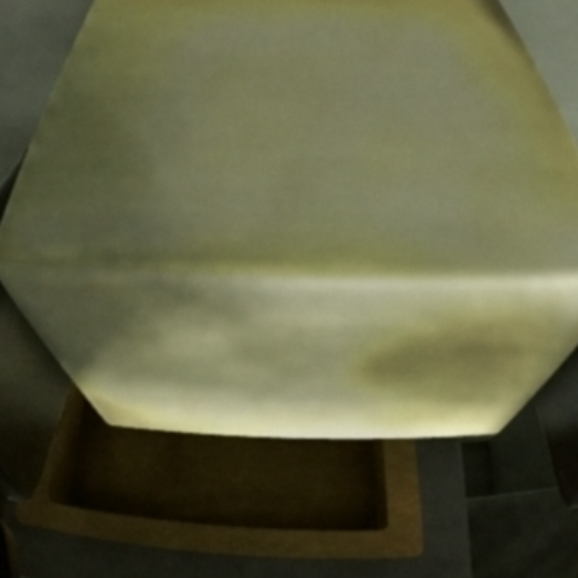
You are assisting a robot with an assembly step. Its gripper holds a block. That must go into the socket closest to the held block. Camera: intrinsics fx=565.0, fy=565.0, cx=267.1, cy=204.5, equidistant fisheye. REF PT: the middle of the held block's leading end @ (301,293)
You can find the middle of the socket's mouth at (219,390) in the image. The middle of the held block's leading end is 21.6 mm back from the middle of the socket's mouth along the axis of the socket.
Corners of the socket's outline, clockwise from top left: (92,269), (372,277), (387,529), (41,506)
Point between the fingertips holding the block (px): (305,193)
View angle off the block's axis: 31°
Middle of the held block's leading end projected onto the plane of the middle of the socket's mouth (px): (296,355)
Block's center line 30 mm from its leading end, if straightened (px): (310,145)
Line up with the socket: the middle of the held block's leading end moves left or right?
Left
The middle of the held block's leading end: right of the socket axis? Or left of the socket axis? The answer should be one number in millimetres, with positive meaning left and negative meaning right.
-14
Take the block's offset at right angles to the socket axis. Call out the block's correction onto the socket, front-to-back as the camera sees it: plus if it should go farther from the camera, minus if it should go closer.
-6 mm
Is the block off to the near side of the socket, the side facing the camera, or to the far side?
far
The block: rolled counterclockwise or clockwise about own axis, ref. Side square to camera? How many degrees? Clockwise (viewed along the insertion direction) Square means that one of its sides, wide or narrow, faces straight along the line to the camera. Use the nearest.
Counterclockwise, 3°
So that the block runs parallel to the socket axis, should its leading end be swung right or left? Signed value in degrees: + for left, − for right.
1
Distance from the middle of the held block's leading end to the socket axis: 15 mm
